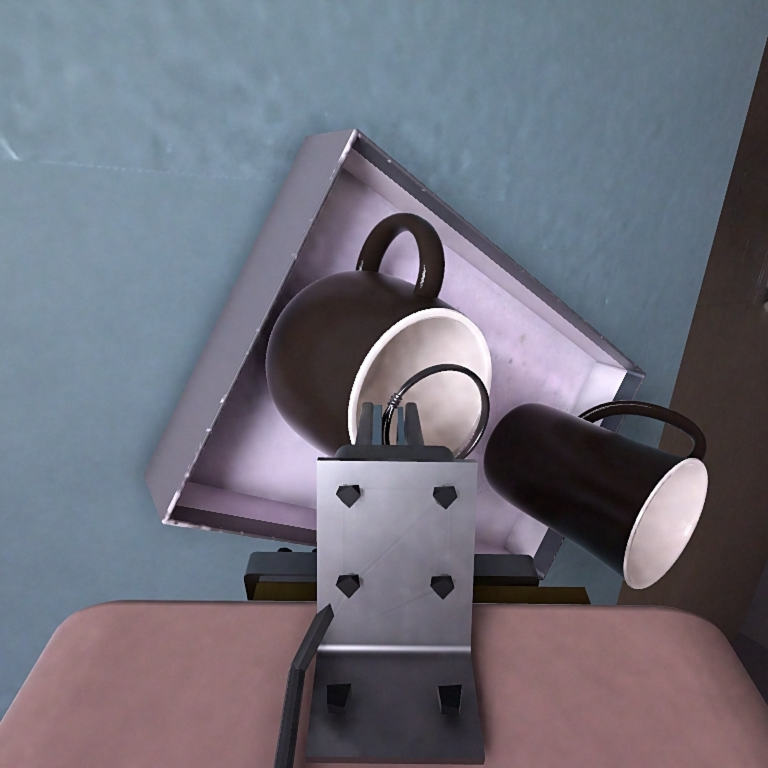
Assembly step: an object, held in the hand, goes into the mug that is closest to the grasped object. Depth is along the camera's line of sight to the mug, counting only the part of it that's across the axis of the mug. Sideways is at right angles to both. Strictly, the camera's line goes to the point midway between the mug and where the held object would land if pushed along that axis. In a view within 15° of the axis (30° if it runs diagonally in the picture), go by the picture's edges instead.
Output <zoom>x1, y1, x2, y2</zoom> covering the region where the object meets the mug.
<zoom>220, 240, 510, 530</zoom>
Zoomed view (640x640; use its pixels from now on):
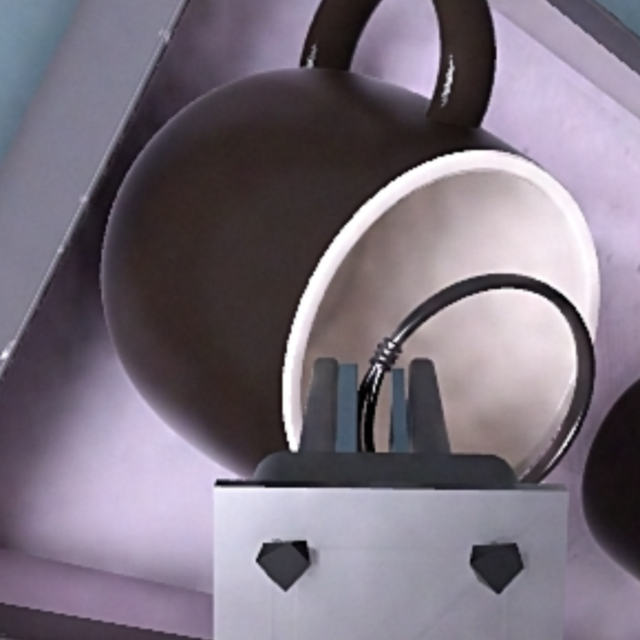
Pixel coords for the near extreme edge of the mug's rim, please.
[331, 281]
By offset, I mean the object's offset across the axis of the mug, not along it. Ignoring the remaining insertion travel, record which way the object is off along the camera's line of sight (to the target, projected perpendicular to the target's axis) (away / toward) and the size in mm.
Toward, 3 mm
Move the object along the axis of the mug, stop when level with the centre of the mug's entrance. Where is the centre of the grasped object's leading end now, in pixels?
[430, 378]
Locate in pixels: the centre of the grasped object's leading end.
[469, 399]
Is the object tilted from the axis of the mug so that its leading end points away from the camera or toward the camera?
Away
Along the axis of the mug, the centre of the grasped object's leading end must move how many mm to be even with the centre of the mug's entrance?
10 mm
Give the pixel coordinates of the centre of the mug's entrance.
[458, 351]
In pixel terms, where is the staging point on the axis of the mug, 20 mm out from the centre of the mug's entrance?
[535, 391]
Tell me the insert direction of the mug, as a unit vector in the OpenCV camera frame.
[-0.58, -0.30, 0.76]
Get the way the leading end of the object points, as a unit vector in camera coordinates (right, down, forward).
[-0.45, -0.37, 0.82]
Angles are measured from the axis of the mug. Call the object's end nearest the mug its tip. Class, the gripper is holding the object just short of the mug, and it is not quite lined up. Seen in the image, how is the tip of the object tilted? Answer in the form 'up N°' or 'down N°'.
up 6.6°
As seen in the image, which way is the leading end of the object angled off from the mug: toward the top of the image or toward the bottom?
top
